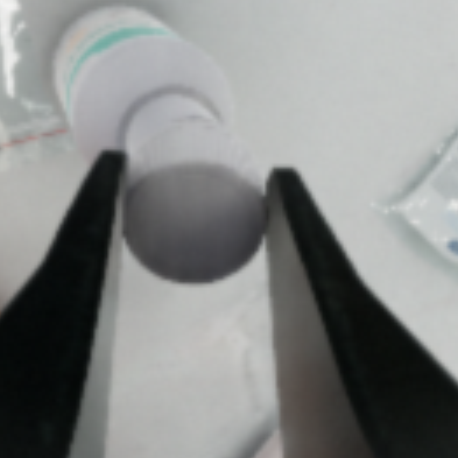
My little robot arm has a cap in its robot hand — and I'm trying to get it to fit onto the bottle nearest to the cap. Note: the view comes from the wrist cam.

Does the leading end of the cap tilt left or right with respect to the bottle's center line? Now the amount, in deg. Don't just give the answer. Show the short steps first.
Leading end at (192, 182)
20 mm back along its center line: (194, 225)
If it were straight, that would be at (222, 221)
The difference has a component of 26.7 px left
At about 5.26 px/mm, that's 26.7 / 5.26 = 5.1 mm
Its tail end leans asin(5.1 / 20) = 15° that way, so its leading end points right
Answer: 15 deg right
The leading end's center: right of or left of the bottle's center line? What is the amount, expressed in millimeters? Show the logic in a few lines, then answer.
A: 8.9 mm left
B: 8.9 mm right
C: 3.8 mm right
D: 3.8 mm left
Leading end at (192, 182), bottle at (190, 163)
Gap along the axis ≈ 14.9 mm
Pushed straight on, it lands at (174, 158)
Its miss has a component of 16.4 px left
Scale that way ≈ 4.27 px/mm
Offset = 16.4 / 4.27 = 3.8 mm
Answer: D
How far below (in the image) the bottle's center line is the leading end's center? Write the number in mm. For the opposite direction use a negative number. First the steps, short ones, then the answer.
Leading end at (192, 182), bottle at (190, 163)
Gap along the axis ≈ 14.9 mm
Pushed straight on, it lands at (174, 158)
Its miss has a component of 6.4 px up in the image
Scale that way ≈ 4.05 px/mm
Offset = 6.4 / 4.05 = 1.6 mm
Answer: -1.6
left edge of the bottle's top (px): (141, 168)
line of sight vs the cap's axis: 24 deg
